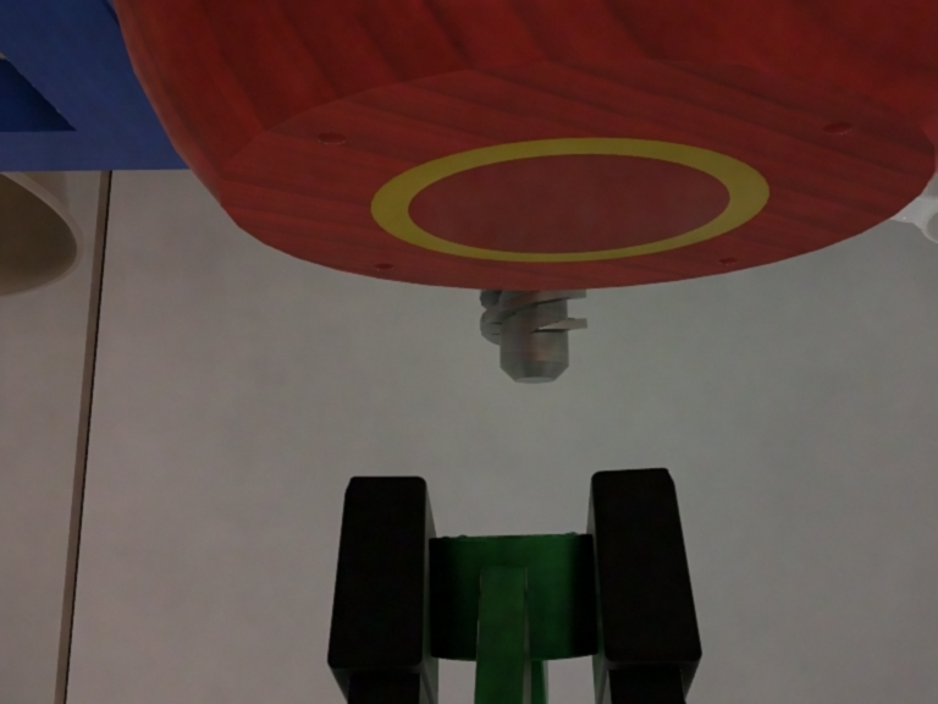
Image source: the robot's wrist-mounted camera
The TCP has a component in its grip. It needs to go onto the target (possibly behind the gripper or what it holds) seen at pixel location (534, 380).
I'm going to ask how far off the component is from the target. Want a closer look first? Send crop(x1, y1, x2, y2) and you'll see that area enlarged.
crop(220, 174, 750, 704)
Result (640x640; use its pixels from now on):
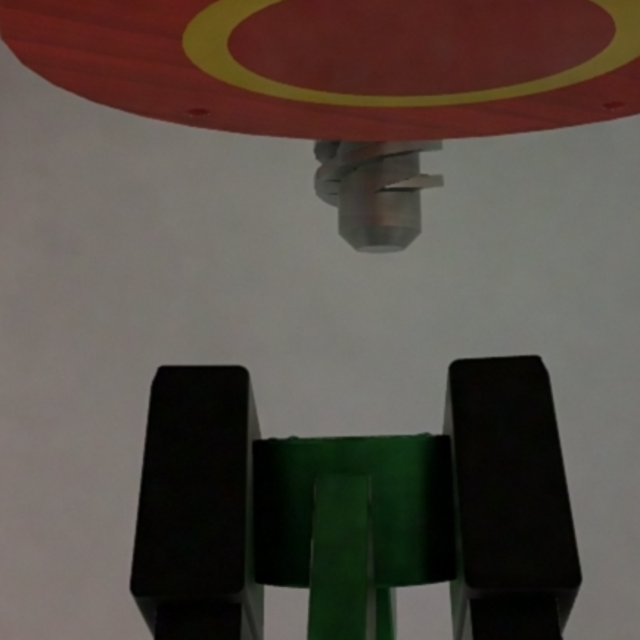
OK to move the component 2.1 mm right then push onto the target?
No. Swing the component's tail end 2 degrees left and 3 degrees towards the camera, pivoting on its leading end. Then make that move, and push it straight on.
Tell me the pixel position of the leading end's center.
(353, 434)
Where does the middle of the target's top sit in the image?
(379, 249)
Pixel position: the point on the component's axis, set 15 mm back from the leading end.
(359, 627)
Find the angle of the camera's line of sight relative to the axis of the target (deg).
79 degrees
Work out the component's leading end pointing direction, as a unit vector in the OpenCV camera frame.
[-0.03, -0.99, 0.16]
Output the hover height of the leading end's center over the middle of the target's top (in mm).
15.3 mm
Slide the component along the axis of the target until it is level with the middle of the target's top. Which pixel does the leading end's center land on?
(354, 248)
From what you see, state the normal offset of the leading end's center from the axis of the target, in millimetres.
2.2 mm
